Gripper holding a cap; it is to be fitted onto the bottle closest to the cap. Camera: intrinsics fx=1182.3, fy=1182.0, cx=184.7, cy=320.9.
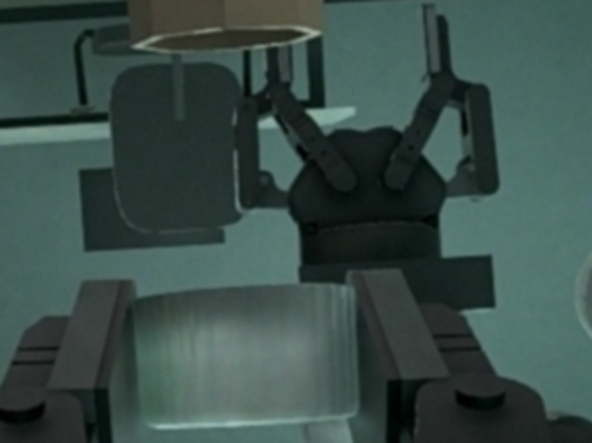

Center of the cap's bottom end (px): (243, 294)
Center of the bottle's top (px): (227, 40)
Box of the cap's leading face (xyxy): [133, 282, 355, 304]
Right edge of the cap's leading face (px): (355, 288)
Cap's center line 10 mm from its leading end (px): (248, 372)
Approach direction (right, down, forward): [-0.06, -0.99, -0.11]
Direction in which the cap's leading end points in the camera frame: [-0.05, -1.00, 0.06]
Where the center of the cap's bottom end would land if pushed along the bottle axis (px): (229, 45)

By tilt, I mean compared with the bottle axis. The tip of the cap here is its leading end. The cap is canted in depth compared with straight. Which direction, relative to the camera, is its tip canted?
Away from the camera

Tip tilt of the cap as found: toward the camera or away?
As found, the tip is tilted 10° away from the camera.

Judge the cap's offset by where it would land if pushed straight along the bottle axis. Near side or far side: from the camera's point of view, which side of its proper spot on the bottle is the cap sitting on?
Far side

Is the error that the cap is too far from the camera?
Yes
